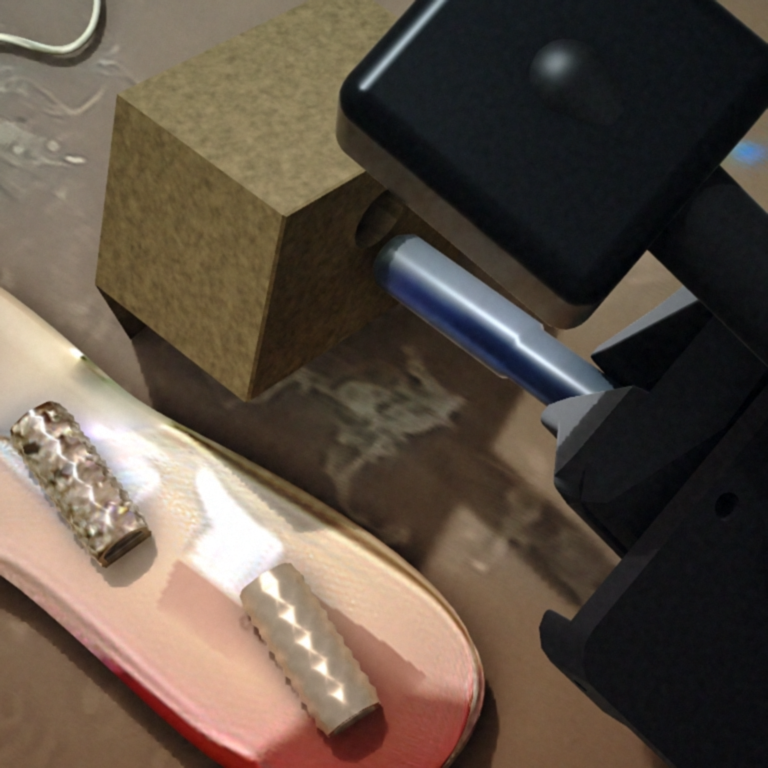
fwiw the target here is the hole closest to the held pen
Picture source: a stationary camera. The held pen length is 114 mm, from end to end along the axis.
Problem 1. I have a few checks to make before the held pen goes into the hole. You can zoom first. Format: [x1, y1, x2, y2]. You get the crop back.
[290, 120, 580, 410]
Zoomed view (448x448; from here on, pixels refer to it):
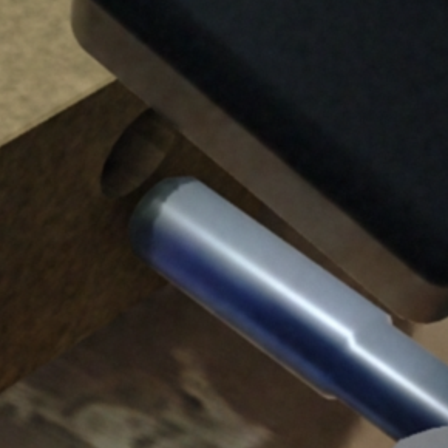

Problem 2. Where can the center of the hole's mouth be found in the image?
(140, 150)

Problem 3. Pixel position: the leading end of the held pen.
(153, 208)

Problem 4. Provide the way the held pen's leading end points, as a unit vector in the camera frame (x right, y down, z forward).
[-0.73, -0.56, 0.39]

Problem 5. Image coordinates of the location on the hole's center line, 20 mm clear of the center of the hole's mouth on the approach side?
(259, 235)

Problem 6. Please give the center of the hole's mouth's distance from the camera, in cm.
39.9 cm

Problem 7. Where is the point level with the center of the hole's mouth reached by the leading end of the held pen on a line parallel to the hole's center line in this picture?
(138, 197)

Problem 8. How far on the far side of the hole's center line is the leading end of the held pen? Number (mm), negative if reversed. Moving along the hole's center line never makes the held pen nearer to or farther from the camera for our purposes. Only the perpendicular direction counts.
8.1

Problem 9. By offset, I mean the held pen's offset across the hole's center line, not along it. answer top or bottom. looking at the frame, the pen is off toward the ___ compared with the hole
bottom

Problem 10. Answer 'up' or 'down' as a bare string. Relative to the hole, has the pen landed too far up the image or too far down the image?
down

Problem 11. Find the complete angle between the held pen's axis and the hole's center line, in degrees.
1°
